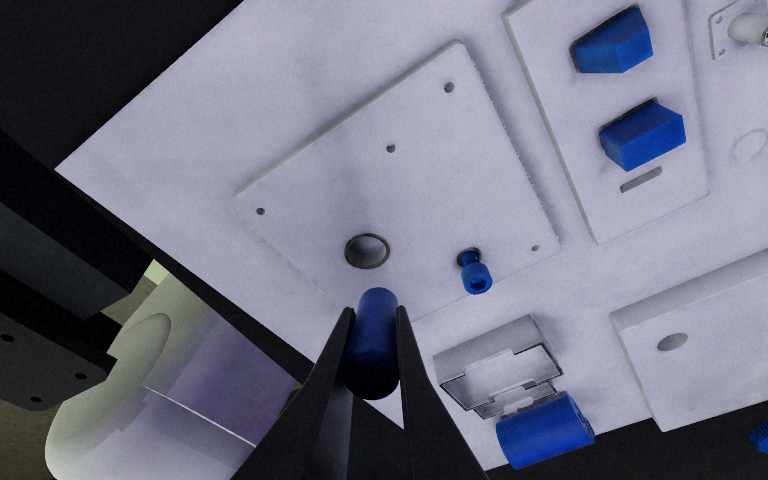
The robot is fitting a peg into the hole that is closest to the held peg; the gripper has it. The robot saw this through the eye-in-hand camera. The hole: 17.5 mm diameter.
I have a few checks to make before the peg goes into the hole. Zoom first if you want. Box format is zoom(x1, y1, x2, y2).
zoom(230, 140, 530, 440)
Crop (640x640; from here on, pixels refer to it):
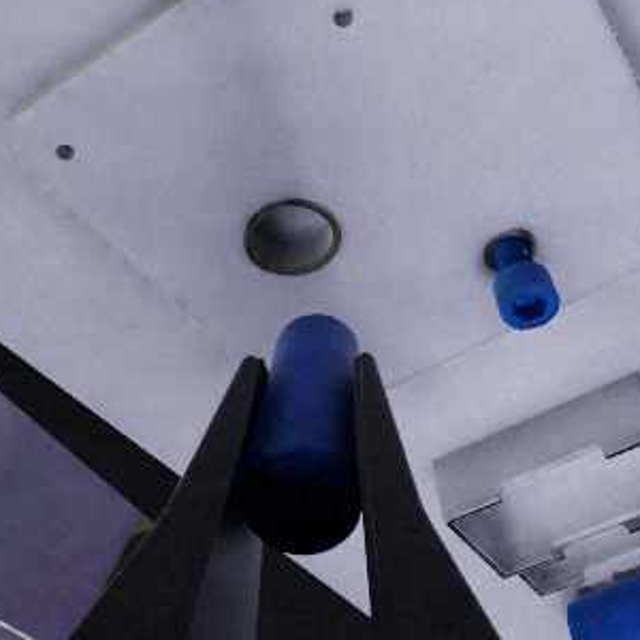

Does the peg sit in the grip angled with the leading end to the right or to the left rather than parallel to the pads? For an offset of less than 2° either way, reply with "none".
none

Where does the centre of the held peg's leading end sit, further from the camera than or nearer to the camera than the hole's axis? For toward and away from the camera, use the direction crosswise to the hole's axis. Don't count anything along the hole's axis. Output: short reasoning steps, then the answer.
Leading end at (317, 353), hole at (292, 239)
Gap along the axis ≈ 33.2 mm
Pushed straight in, it lands at (310, 242)
Its miss has a component of 3.7 px further from the camera
Scale that way ≈ 3.56 px/mm
Offset = 3.7 / 3.56 = 1.0 mm
Answer: Further

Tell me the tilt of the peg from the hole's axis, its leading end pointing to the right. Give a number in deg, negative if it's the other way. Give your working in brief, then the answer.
Leading end at (317, 353)
30 mm back along its center line: (308, 432)
If it were straight, that would be at (326, 493)
The difference has a component of 15.1 px to the left
At about 6.47 px/mm, that's 15.1 / 6.47 = 2.3 mm
Its tail end leans asin(2.3 / 30) = 4° that way, so its leading end points to the right
Answer: +4

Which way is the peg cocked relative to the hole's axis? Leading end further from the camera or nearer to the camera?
Further

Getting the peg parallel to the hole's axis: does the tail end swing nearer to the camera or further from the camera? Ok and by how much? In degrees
24° further

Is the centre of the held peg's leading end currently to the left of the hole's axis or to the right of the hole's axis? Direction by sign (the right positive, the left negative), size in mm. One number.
+3.8

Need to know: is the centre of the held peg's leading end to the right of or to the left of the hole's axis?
Right

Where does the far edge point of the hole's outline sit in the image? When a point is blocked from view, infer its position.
(294, 270)

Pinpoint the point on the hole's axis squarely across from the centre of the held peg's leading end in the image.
(296, 350)

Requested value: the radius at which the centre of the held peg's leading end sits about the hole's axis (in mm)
3.9
